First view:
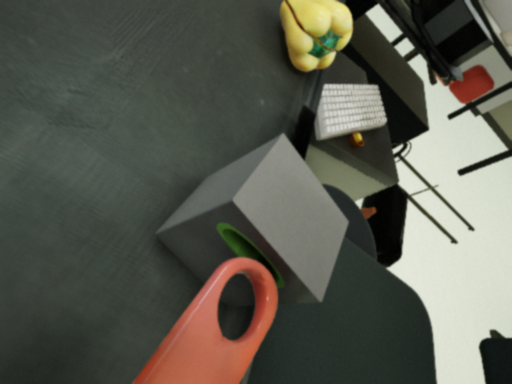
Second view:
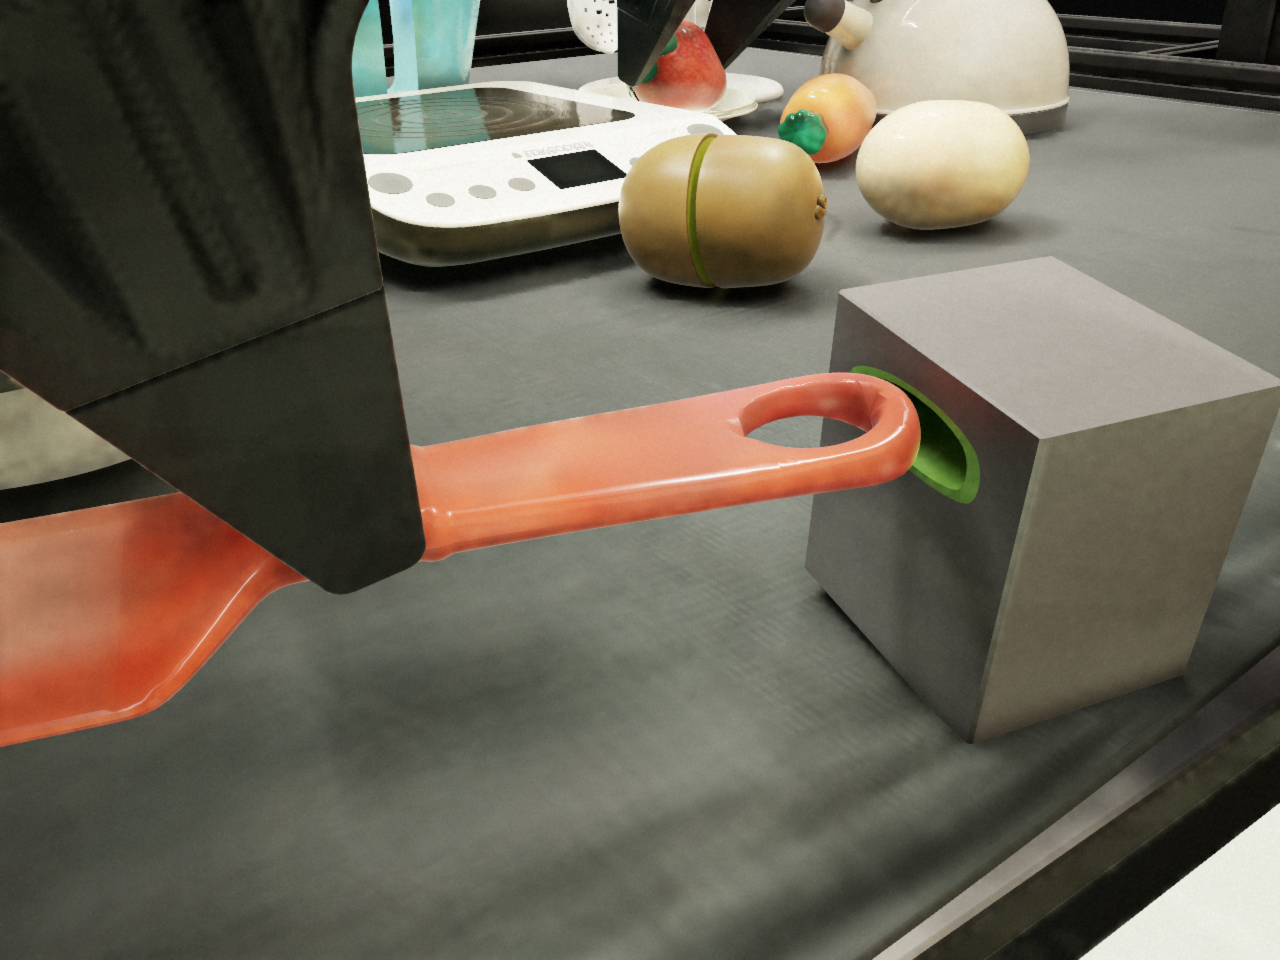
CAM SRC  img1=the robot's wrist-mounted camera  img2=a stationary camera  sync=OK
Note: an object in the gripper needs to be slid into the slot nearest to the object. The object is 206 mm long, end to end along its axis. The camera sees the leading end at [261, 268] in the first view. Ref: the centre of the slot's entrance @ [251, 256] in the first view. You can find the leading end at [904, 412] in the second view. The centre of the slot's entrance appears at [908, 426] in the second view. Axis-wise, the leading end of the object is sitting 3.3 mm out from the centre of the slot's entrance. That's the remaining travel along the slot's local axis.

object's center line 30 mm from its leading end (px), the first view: [209, 359]
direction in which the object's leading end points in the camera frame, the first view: [0.45, -0.59, 0.67]
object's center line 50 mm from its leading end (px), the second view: [549, 481]
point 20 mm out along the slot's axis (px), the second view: [782, 453]
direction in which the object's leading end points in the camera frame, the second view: [0.93, -0.18, 0.32]
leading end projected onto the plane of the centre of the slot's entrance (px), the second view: [925, 408]
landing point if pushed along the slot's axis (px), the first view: [265, 260]

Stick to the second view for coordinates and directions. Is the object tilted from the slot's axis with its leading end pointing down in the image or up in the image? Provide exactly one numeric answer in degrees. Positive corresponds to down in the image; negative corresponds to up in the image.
1

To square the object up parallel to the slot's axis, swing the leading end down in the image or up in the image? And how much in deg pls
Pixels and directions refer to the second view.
up, 1°

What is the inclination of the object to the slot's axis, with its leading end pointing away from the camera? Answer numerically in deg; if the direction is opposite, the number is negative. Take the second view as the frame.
-1

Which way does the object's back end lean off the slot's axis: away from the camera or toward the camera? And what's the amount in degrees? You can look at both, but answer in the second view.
away, 1°

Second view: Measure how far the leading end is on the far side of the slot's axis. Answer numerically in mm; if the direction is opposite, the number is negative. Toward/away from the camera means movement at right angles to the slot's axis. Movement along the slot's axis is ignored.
-4.8

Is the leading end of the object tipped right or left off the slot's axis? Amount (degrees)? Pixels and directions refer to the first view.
right, 1°

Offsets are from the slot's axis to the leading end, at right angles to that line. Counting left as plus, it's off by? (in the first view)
-4.6 mm

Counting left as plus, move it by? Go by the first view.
4.6 mm
